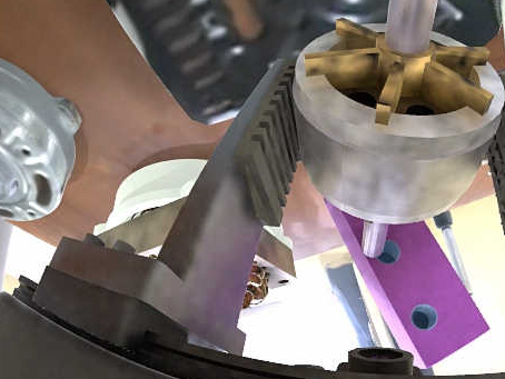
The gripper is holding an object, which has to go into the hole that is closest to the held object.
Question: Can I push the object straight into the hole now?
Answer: No. Tilt the object's tail end 6° toward the viewer, pivoting on its leading end. Shift the object 7 mm to the right and 3 mm away from the viewer. Then push it straight in.
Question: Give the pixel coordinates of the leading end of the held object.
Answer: [372, 247]
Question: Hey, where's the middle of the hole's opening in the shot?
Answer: [387, 252]
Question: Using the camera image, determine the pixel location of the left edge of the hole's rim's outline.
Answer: [375, 249]
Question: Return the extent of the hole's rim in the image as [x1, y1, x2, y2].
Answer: [375, 240, 399, 263]
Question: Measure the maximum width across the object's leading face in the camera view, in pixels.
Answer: 21 px
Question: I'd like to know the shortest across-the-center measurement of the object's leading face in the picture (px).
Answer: 19 px
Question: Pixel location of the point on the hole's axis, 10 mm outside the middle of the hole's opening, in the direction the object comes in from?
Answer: [389, 244]
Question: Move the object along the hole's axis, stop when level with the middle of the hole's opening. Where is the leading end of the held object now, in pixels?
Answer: [371, 254]
